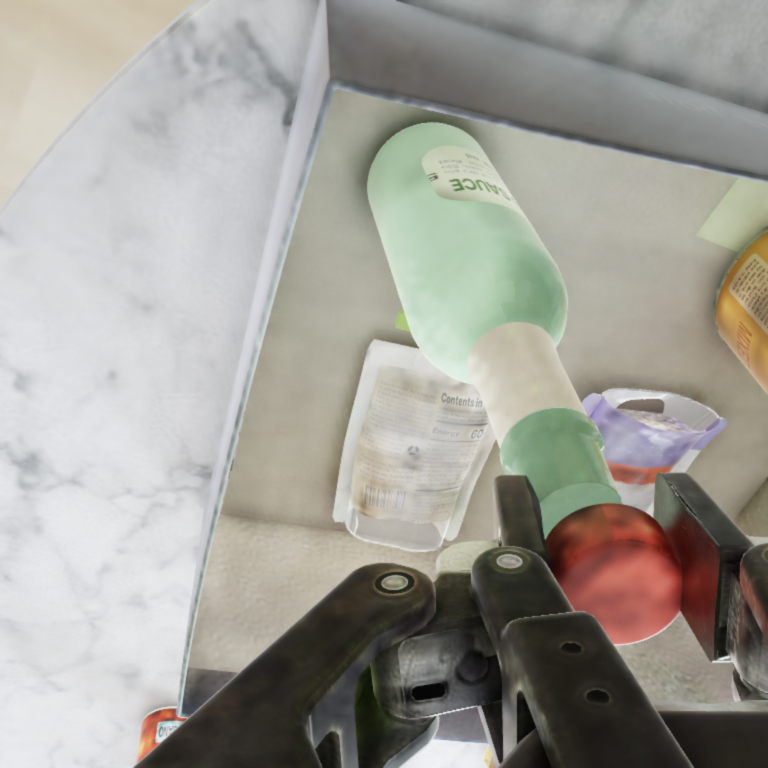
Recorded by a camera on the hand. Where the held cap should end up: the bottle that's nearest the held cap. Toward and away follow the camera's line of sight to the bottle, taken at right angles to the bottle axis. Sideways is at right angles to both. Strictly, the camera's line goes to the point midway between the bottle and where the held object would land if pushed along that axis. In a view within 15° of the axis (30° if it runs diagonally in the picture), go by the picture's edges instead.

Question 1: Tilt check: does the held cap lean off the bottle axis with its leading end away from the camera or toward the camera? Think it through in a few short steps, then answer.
Leading end at (604, 555)
10 mm back along its center line: (616, 585)
If it were straight, that would be at (620, 594)
The difference has a component of 8.4 px toward the camera
At about 2.98 px/mm, that's 8.4 / 2.98 = 2.8 mm
Its tail end leans asin(2.8 / 10) = 16° that way, so its leading end points away from the camera
So: away

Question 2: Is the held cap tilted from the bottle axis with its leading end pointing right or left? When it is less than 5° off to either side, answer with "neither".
neither
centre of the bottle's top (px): (577, 515)
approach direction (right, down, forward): [-0.09, -0.61, 0.79]
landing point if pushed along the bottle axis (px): (587, 512)
